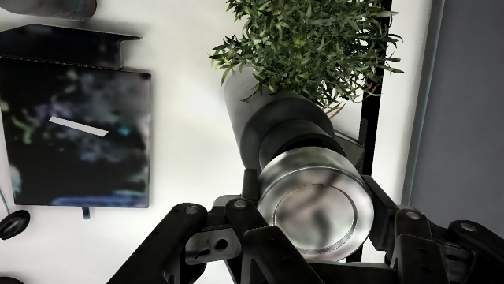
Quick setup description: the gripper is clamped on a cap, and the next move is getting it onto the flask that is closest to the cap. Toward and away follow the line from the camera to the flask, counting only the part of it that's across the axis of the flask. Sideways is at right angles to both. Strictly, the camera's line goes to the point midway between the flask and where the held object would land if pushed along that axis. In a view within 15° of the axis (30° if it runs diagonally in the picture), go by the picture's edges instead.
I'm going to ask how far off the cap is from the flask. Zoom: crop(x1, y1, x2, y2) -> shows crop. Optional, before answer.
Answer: crop(210, 80, 390, 260)
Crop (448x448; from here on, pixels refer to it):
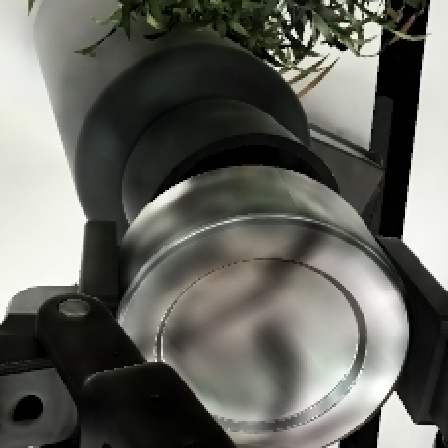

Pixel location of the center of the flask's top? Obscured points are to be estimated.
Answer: (245, 231)

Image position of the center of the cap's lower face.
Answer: (242, 286)

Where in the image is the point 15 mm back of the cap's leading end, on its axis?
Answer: (254, 326)

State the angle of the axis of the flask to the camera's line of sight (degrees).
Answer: 32

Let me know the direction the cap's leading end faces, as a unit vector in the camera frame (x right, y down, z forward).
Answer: [0.02, -0.37, 0.93]

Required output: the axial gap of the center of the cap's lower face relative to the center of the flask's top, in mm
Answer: 17.4

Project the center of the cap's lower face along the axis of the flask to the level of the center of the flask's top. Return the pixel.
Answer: (218, 249)

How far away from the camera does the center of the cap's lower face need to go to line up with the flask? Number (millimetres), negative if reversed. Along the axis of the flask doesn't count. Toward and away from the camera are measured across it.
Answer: -0.1

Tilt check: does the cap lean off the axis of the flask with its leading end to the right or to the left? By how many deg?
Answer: 9° right

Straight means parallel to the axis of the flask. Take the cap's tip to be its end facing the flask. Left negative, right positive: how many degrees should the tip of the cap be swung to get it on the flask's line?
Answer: -9°

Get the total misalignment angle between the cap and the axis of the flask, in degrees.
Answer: 10
